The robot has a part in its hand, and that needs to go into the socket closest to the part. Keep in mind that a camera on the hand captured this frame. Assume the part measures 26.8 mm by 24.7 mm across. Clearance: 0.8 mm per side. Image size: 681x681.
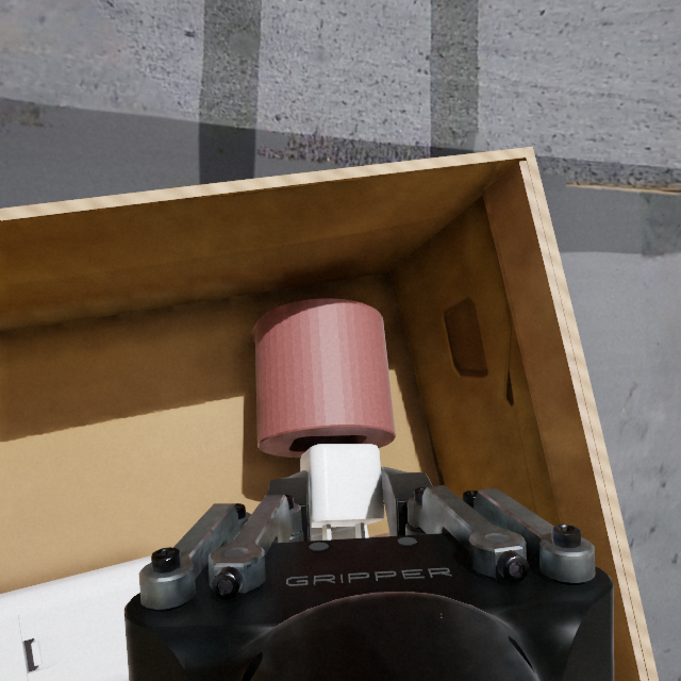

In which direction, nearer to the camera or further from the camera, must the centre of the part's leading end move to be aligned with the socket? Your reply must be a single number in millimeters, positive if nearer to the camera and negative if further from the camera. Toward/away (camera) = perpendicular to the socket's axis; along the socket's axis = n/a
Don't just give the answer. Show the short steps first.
Leading end at (338, 449), socket at (327, 443)
Gap along the axis ≈ 3.8 mm
Pushed straight in, it lands at (338, 439)
Its miss has a component of 3.6 px nearer to the camera
Scale that way ≈ 0.57 px/mm
Offset = 3.6 / 0.57 = 6.3 mm
=> -6.3
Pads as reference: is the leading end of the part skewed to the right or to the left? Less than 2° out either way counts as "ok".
ok
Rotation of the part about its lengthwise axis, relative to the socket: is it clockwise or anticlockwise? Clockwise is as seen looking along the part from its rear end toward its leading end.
clockwise
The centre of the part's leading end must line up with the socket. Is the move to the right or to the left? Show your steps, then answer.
Leading end at (338, 449), socket at (327, 443)
Gap along the axis ≈ 3.8 mm
Pushed straight in, it lands at (338, 439)
Its miss has a component of 11.1 px to the right
Scale that way ≈ 2.57 px/mm
Offset = 11.1 / 2.57 = 4.3 mm
=> left
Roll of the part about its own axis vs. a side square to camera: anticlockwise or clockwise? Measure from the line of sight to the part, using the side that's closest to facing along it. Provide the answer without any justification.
clockwise
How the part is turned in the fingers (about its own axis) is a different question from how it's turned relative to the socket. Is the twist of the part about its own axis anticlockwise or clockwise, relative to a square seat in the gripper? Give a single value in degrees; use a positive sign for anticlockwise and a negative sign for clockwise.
-15
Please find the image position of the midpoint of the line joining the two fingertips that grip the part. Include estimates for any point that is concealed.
(344, 474)
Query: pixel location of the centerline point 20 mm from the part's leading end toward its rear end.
(341, 502)
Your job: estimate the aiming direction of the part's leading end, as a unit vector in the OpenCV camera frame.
[-0.06, -0.93, 0.37]
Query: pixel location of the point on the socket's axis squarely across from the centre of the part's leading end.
(327, 453)
